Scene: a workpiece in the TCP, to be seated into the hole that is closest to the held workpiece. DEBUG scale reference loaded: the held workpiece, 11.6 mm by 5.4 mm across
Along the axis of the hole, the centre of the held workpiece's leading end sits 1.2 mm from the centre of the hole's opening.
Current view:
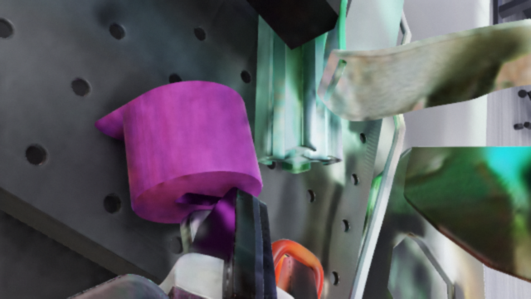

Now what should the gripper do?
Tilt the workpiece's back end 6° to the near side, pivoting on its leading end. Turn it 10° clockwise, as seen from its back end. Move the workpiece 6 mm to the near side. Then guide it straight in.

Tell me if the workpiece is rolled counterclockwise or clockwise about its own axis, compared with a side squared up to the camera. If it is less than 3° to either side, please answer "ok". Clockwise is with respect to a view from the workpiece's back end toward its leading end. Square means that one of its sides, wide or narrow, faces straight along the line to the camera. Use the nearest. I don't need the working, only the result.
Clockwise

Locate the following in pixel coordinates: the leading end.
[199, 211]

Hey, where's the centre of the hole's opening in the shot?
[199, 199]

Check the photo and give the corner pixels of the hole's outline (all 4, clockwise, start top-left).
[172, 201], [187, 192], [224, 197], [209, 206]

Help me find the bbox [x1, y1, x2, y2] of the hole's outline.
[172, 192, 224, 206]

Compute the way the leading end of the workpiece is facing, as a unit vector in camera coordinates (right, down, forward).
[-0.20, -0.92, 0.33]

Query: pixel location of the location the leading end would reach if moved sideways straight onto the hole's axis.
[199, 203]

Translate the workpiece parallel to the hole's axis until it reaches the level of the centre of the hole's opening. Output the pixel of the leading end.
[199, 207]
